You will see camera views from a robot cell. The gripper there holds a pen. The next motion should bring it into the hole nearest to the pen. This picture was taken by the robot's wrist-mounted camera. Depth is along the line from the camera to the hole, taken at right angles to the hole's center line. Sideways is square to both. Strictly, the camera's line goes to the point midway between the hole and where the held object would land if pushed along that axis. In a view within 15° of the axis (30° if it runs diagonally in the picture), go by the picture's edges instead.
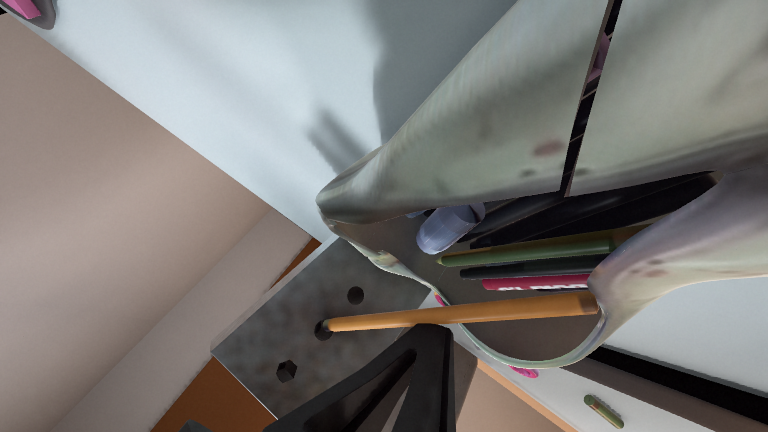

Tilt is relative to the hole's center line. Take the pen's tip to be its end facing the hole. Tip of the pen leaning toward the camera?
Yes
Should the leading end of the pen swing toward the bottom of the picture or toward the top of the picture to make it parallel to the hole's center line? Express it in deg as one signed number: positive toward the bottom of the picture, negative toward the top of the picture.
-14
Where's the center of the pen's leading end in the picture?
x=325, y=325
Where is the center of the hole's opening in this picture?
x=324, y=330
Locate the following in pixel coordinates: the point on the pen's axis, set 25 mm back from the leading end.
x=356, y=322
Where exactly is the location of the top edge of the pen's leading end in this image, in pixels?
x=326, y=319
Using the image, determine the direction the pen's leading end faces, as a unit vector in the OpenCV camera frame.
[-0.78, 0.27, 0.56]
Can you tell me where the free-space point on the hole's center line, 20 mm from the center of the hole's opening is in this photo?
x=336, y=334
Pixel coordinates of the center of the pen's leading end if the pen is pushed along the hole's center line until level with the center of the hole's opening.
x=325, y=325
